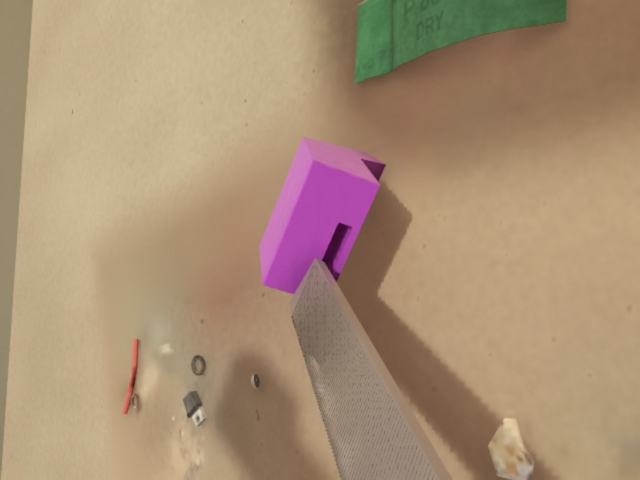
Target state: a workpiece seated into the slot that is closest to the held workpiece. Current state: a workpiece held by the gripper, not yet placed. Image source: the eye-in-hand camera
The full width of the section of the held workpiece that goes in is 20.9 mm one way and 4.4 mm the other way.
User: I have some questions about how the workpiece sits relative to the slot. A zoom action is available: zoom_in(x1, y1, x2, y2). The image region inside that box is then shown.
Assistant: zoom_in(190, 180, 450, 440)
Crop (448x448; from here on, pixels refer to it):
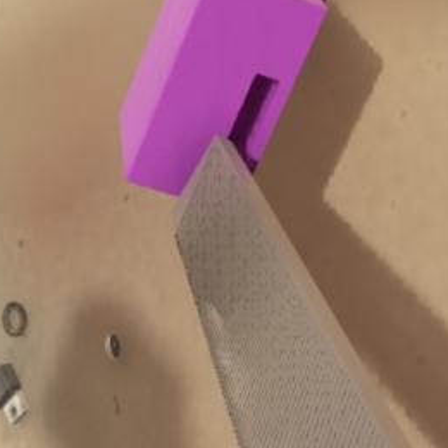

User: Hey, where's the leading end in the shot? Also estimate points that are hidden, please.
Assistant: [200, 175]

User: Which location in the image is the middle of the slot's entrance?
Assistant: [248, 123]

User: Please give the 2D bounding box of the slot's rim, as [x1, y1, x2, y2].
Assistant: [216, 74, 278, 166]

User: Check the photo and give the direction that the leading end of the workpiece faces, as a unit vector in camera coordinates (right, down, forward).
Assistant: [-0.18, -0.30, 0.94]

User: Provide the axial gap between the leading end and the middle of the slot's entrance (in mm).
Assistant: 2.8 mm

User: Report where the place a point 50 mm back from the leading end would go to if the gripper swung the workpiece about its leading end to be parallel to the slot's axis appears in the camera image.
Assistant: [231, 305]

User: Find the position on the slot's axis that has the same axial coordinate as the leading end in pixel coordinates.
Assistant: [250, 128]

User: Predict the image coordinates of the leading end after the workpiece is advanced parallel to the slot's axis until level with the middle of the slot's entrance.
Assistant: [199, 170]

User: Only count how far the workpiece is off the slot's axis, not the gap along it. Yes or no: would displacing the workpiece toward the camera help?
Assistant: Yes

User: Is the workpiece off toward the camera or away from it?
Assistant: away

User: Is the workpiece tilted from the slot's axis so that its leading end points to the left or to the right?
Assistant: left

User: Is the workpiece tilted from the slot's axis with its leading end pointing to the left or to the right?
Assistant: left

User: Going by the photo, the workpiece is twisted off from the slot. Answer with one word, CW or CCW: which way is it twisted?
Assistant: CW

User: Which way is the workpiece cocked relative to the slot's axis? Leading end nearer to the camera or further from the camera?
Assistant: further

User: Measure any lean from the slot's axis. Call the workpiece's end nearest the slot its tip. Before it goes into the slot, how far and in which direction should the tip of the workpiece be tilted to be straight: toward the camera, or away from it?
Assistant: 4° toward the camera
